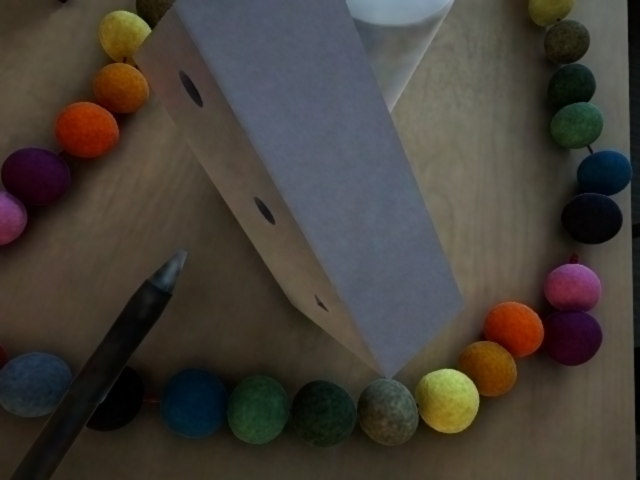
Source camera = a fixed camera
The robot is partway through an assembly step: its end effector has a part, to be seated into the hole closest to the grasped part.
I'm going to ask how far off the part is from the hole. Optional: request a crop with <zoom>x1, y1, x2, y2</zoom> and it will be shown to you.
<zoom>0, 90, 360, 450</zoom>
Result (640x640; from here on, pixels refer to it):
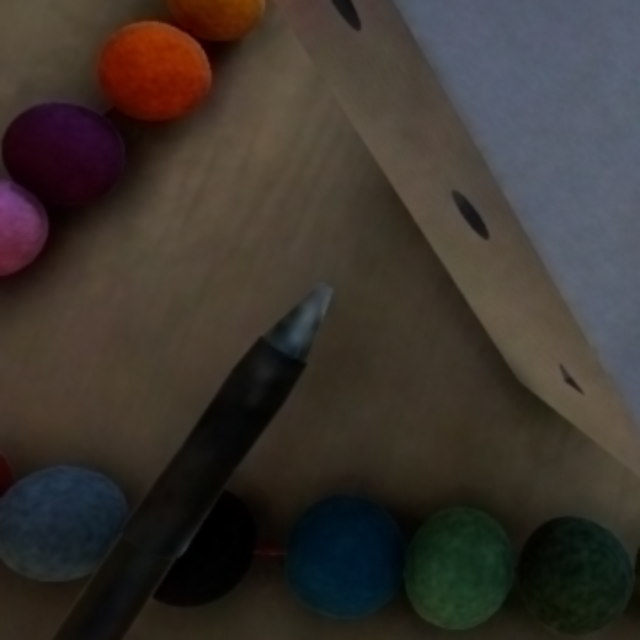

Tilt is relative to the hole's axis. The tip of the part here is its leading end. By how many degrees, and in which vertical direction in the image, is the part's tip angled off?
21° up

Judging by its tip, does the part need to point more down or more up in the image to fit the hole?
down

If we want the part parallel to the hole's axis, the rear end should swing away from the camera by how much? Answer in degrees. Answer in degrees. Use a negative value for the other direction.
-6

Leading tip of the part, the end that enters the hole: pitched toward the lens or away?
Toward the lens

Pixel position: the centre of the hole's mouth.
(470,215)

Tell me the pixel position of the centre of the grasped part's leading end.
(327,285)

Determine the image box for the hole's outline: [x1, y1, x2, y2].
[451, 189, 489, 240]

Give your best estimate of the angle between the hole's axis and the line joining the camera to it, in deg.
77

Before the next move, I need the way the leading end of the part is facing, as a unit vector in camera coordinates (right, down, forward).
[0.53, -0.84, 0.13]

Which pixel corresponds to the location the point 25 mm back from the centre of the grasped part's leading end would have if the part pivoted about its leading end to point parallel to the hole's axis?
(197,376)
